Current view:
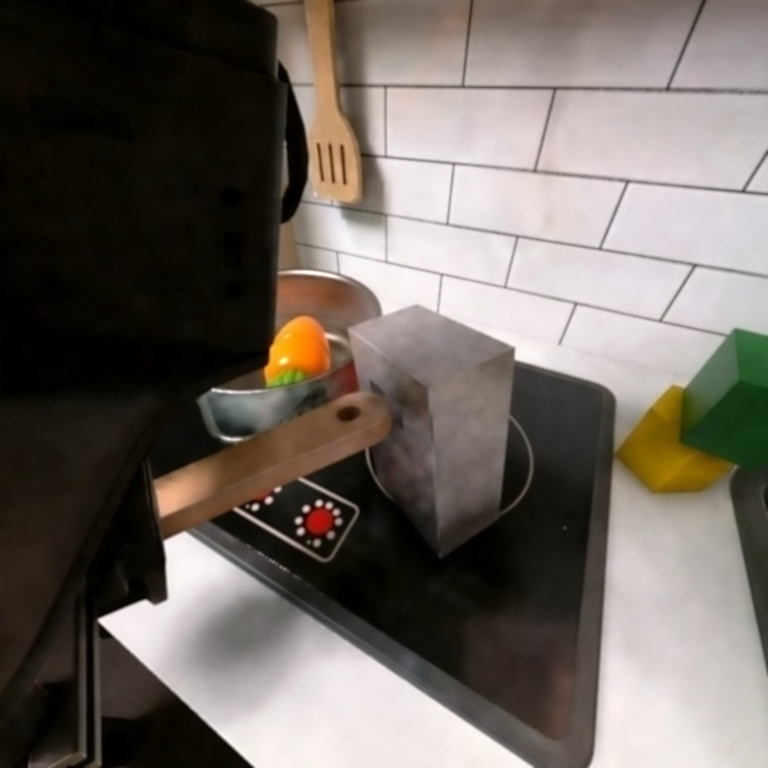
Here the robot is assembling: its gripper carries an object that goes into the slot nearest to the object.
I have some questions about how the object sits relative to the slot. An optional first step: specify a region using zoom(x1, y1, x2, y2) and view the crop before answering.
zoom(70, 230, 490, 650)
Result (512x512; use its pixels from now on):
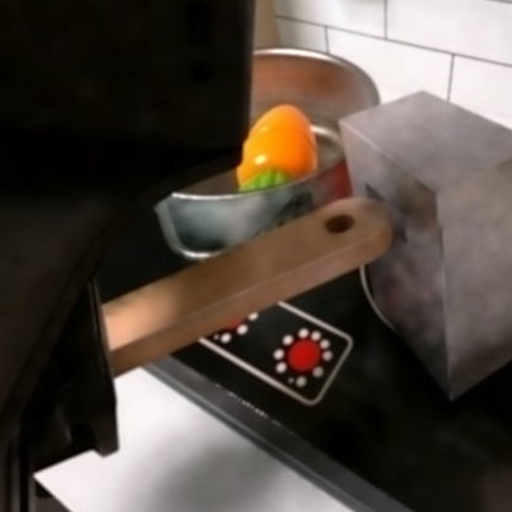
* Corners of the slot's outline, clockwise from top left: (364, 180), (403, 215), (407, 245), (369, 208)
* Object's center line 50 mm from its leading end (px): (193, 301)

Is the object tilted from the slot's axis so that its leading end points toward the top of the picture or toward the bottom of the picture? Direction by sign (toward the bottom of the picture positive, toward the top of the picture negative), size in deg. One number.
0
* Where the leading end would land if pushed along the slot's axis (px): (400, 208)
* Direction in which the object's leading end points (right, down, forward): [0.86, -0.36, 0.37]
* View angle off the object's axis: 69 deg
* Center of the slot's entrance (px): (384, 211)

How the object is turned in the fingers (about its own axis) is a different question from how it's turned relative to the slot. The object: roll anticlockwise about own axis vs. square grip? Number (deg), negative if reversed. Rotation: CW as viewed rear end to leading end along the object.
14

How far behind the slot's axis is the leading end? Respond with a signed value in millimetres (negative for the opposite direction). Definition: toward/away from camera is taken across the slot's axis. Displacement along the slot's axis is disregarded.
-12.0
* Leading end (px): (384, 215)
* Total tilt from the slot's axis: 1 deg
